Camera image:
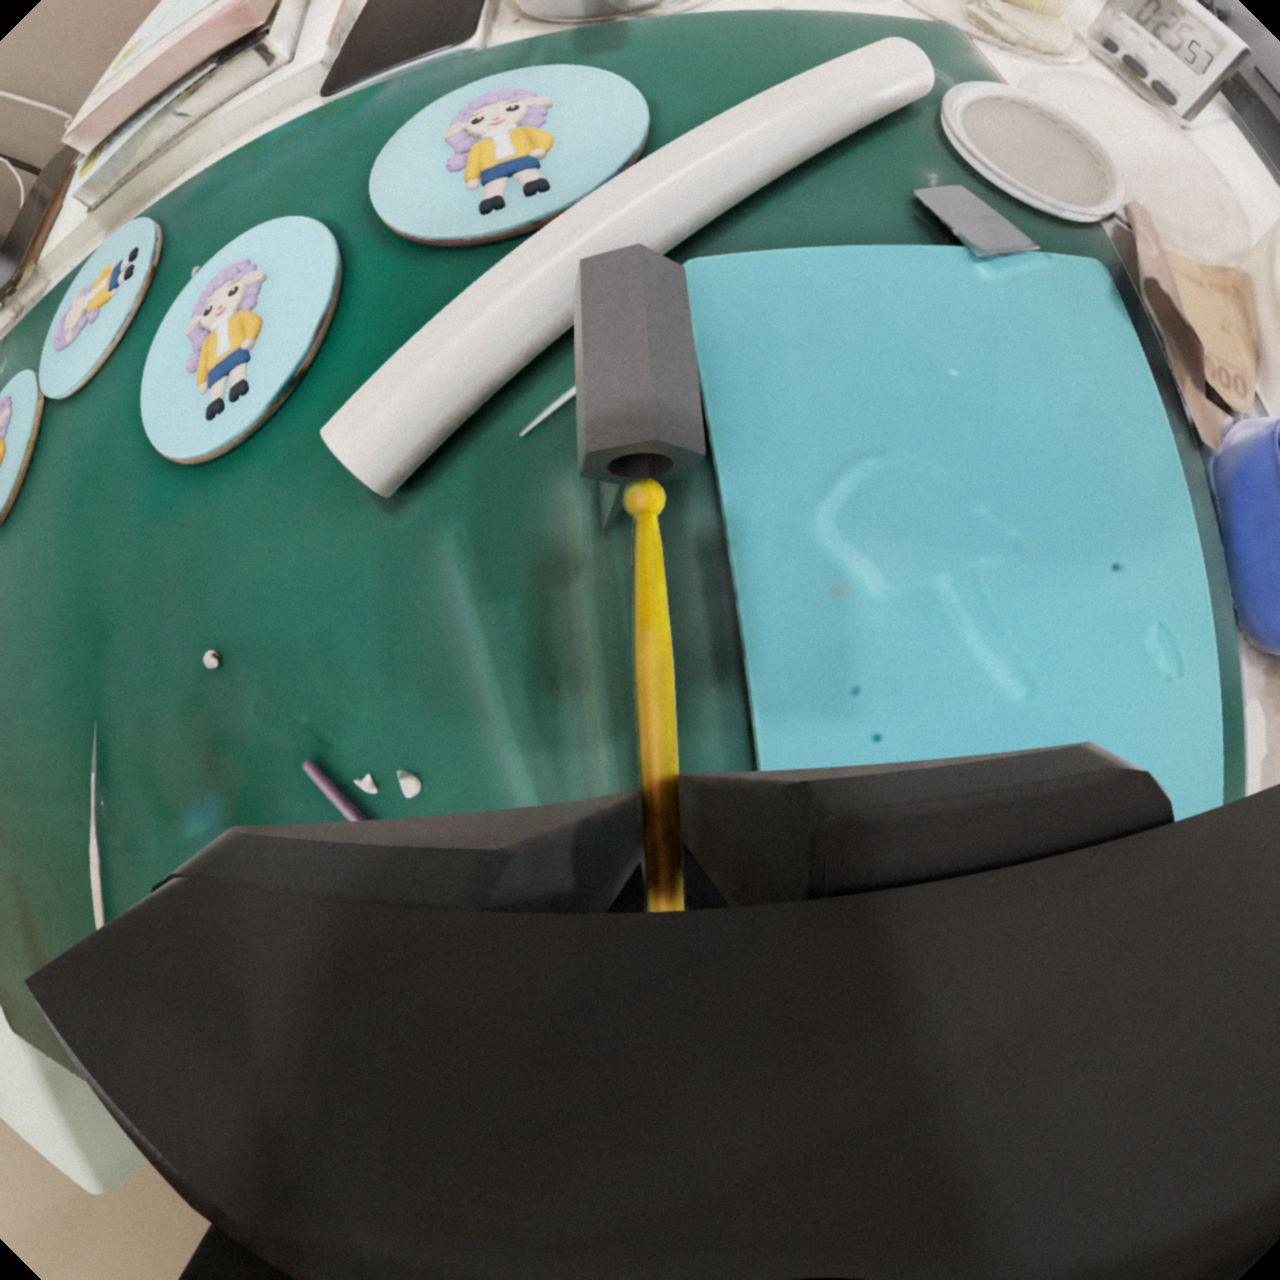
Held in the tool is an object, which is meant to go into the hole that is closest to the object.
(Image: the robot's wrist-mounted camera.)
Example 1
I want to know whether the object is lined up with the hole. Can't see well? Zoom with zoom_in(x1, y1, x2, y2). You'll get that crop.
zoom_in(550, 380, 830, 660)
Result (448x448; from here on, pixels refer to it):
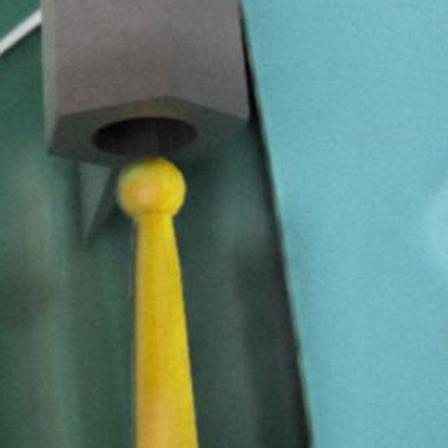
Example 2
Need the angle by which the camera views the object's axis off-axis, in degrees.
72.9 degrees
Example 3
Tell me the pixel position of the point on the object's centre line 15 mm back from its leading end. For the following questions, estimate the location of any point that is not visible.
[156, 298]
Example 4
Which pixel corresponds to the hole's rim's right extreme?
[198, 133]
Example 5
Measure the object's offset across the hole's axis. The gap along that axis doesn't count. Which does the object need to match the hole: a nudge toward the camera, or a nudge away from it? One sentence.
It needs a nudge toward the camera.
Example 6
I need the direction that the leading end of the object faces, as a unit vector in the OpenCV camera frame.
[-0.06, -1.00, 0.03]
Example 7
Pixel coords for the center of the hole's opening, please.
[144, 137]
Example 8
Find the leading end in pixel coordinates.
[148, 156]
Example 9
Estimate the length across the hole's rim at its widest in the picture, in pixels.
107 px
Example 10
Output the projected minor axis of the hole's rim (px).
38 px
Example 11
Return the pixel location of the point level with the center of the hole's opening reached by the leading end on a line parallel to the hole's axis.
[147, 142]
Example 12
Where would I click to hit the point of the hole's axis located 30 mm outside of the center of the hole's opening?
[163, 428]
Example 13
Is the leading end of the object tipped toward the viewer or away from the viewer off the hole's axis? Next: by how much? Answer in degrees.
Toward, 2.6 degrees
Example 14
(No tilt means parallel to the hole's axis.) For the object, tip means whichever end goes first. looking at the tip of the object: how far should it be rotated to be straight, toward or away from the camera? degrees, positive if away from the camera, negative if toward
+2.6°
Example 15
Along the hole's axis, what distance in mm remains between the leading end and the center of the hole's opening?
1.6 mm
